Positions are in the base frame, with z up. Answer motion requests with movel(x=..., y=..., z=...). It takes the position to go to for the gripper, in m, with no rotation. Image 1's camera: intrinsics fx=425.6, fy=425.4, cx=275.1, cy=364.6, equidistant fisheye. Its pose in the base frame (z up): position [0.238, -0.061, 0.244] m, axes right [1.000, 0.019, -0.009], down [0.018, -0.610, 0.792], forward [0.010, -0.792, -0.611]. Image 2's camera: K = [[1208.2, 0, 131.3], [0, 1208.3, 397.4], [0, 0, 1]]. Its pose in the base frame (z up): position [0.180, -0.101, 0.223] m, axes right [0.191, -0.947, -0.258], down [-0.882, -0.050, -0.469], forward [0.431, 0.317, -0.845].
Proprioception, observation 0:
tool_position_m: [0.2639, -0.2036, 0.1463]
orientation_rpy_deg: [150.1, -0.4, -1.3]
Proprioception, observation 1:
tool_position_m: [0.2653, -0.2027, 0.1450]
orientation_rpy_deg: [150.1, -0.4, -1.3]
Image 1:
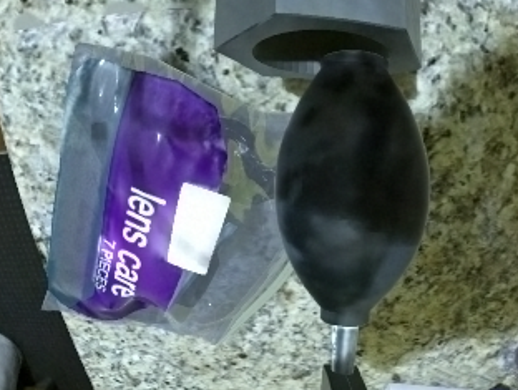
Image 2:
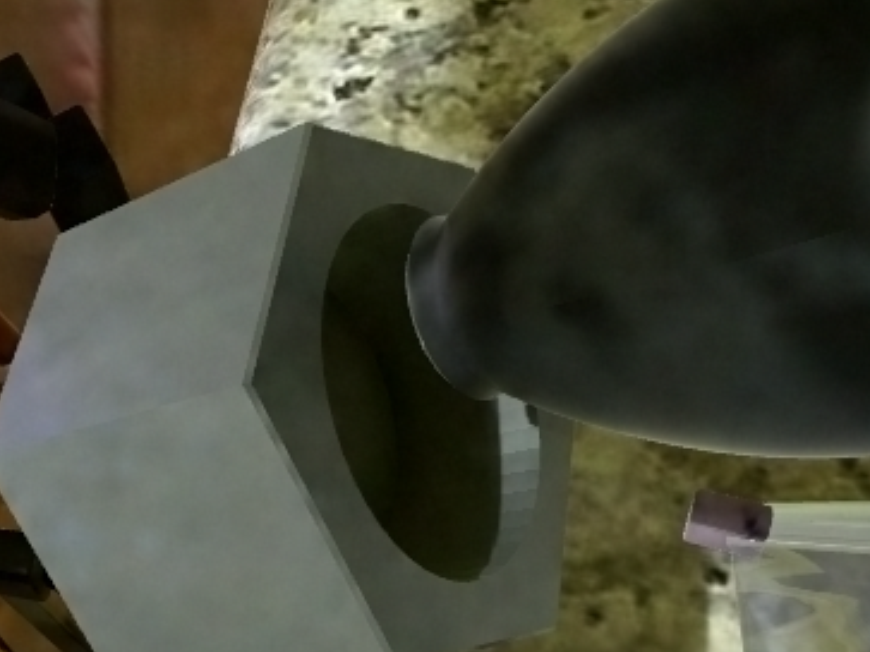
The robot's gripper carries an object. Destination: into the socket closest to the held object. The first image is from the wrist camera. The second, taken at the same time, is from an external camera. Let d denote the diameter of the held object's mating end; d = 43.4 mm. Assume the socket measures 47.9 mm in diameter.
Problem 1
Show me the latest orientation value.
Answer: [150.1, -0.4, -1.3]

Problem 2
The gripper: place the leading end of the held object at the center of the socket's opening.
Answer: movel(x=0.2540, y=-0.2016, z=0.1444)
